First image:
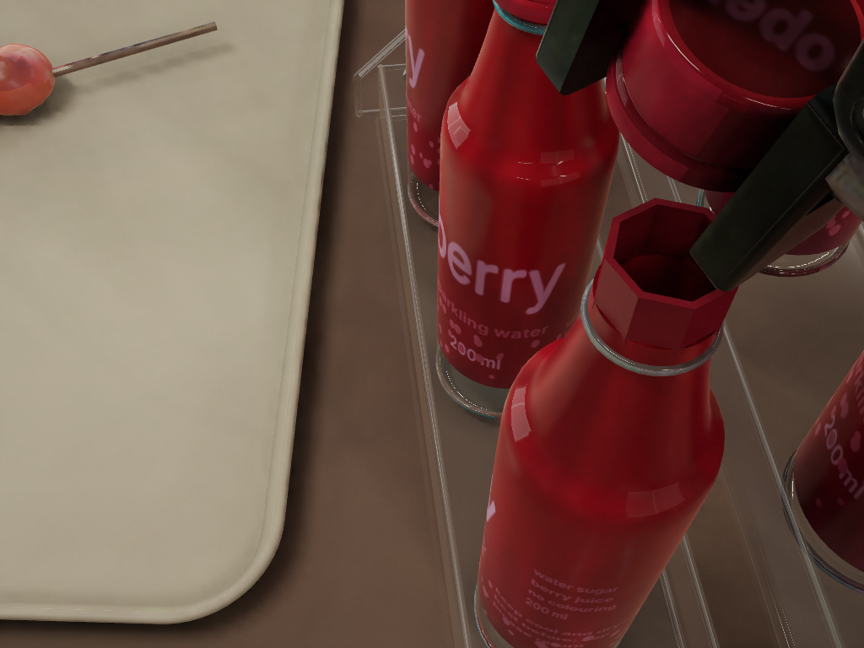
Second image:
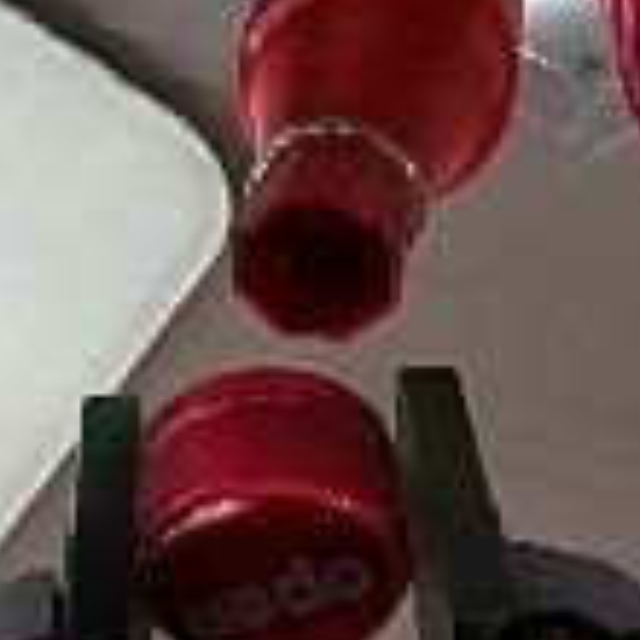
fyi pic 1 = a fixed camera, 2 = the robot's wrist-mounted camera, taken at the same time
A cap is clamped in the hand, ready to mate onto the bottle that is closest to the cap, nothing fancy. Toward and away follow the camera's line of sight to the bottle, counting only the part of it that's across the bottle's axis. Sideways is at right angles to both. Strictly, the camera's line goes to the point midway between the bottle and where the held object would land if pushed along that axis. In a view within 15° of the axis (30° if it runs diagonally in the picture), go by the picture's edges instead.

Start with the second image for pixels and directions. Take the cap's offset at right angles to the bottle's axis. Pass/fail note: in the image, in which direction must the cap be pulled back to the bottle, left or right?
Left

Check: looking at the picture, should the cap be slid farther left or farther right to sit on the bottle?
Farther left

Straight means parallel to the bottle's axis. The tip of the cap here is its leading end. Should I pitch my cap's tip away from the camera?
No.

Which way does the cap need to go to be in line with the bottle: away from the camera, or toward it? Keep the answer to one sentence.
It needs to go toward the camera.

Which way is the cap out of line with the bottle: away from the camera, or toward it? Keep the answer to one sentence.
It is out of line away from the camera.

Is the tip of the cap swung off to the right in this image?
No.

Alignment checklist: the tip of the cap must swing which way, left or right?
right
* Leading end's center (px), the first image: (708, 100)
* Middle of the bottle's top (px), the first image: (674, 251)
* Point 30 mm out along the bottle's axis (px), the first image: (719, 121)
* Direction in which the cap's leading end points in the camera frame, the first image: [-0.14, 0.39, 0.91]
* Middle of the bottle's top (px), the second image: (315, 270)
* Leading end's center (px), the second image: (265, 472)
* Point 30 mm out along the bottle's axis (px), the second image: (273, 409)
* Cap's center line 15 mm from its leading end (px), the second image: (270, 571)
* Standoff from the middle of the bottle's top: 36 mm
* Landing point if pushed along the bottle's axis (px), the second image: (316, 296)
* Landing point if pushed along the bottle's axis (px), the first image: (656, 262)

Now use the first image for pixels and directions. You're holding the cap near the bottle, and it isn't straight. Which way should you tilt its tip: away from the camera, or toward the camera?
toward

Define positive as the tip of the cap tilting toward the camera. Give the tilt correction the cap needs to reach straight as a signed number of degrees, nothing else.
8

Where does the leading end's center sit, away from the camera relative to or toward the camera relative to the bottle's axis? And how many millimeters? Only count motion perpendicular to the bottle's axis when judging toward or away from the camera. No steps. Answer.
Toward, 3 mm

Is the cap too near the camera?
Yes
